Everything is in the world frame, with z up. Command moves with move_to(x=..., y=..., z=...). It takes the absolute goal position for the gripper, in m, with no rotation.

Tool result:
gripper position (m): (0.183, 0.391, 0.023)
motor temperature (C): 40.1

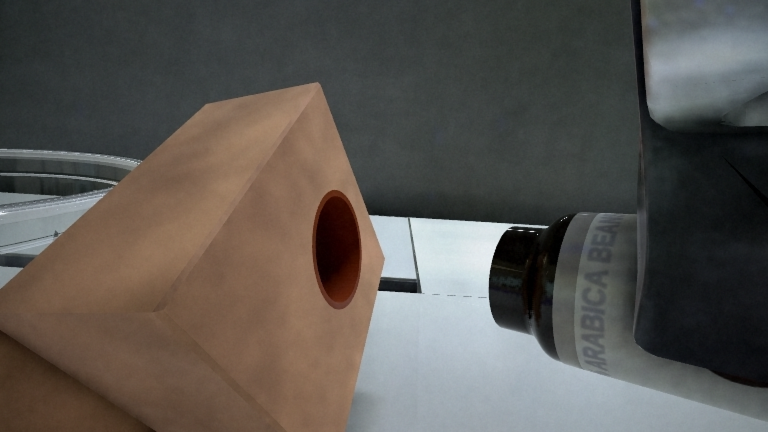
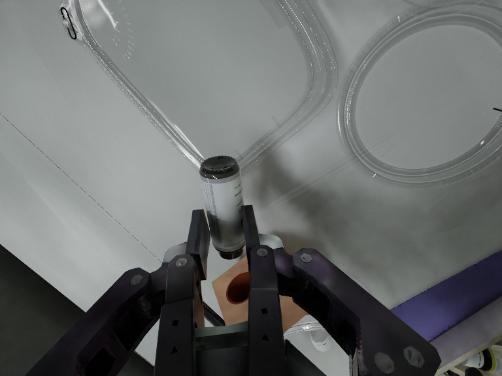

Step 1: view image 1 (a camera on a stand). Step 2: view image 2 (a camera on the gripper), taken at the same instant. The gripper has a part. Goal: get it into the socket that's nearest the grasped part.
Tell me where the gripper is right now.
(0.183, 0.391, 0.023)
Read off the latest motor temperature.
40.1 C
